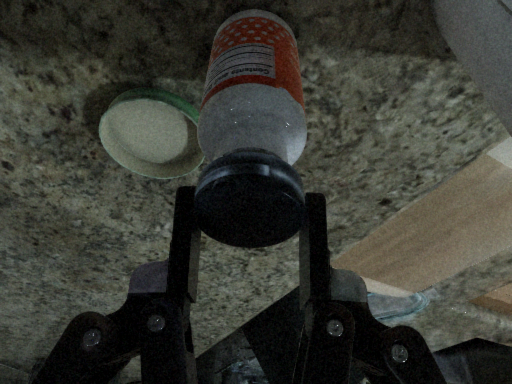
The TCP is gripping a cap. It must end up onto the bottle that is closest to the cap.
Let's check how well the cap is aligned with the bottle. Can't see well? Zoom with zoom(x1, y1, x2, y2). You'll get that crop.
zoom(180, 90, 330, 240)
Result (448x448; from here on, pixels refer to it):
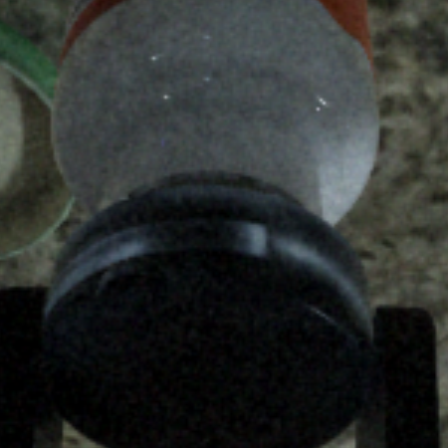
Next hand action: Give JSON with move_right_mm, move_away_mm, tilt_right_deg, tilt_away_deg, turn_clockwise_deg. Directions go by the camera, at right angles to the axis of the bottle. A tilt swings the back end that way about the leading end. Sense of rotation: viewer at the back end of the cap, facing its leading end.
{"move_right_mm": 0.0, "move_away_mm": 6.6, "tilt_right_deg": 0, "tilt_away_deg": -1, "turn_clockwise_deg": 0}
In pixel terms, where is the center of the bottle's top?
x=210, y=255
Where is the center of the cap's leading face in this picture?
x=209, y=298
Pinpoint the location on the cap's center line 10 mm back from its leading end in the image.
x=206, y=361
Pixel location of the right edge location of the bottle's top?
x=325, y=259
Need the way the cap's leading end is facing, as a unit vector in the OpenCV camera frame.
[0.02, -0.77, 0.64]
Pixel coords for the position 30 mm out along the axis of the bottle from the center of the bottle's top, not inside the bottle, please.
x=204, y=435
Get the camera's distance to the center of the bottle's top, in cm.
15.1 cm
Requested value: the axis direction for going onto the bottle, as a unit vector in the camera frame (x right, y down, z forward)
[0.02, -0.76, 0.65]
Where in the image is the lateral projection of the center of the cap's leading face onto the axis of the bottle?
x=208, y=331
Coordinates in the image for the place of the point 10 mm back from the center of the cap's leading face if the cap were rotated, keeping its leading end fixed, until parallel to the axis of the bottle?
x=207, y=360
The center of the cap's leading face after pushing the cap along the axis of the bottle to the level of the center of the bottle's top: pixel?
x=212, y=221
